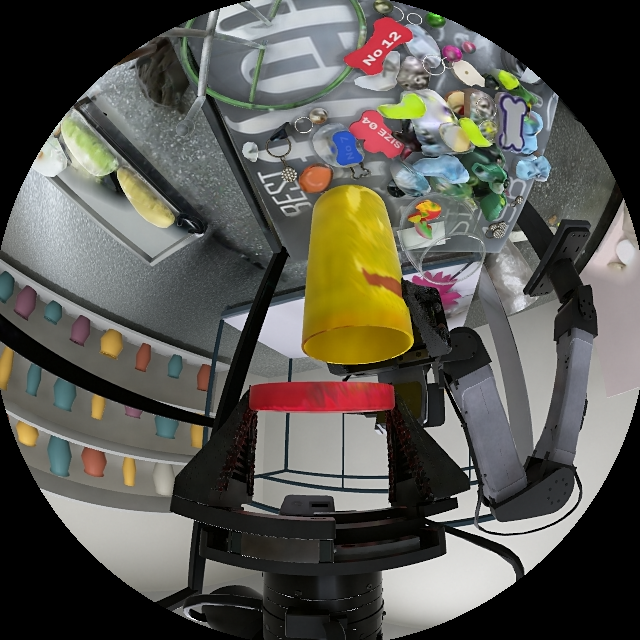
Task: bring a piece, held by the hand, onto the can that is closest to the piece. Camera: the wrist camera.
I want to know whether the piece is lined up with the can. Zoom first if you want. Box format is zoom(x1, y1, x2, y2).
zoom(140, 120, 510, 490)
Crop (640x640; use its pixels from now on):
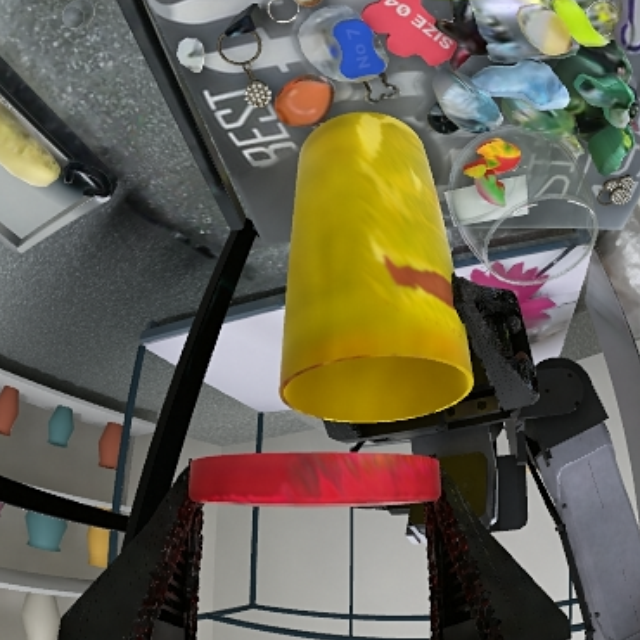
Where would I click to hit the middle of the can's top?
[376, 396]
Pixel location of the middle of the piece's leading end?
[314, 470]
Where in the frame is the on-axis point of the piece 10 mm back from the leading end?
[314, 498]
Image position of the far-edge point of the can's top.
[371, 422]
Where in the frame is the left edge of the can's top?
[278, 397]
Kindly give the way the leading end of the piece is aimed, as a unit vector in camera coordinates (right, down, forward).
[0.00, -0.91, 0.41]
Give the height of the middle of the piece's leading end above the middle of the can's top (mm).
34.1
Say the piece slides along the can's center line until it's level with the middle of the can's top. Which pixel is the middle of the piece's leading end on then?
[316, 382]
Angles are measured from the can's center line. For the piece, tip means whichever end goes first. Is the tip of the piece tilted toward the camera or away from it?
toward
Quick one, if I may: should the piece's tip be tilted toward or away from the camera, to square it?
Away
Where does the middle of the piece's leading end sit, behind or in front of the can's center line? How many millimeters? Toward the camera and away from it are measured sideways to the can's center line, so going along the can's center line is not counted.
17.1 mm in front
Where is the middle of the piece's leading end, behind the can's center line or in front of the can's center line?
In front
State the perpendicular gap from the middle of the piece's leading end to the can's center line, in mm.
29.8
